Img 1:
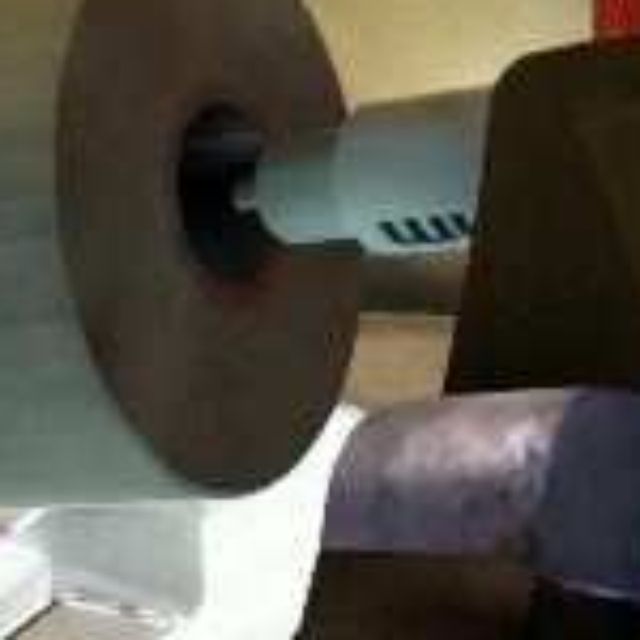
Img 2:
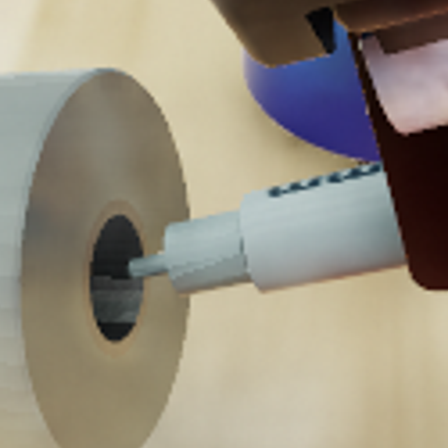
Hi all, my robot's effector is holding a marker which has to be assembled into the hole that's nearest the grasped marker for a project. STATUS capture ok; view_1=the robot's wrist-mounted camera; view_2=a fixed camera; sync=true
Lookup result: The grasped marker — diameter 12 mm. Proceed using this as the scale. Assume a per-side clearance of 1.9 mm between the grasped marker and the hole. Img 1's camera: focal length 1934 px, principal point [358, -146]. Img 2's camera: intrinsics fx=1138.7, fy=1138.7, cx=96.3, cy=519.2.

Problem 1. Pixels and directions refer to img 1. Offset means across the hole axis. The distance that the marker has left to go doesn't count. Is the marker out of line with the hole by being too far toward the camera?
Yes
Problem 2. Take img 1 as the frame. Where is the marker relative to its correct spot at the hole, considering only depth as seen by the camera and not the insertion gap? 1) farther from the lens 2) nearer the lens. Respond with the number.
2
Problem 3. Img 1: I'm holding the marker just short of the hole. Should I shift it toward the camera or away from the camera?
I should shift it away from the camera.
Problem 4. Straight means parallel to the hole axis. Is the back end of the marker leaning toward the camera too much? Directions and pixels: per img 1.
Yes
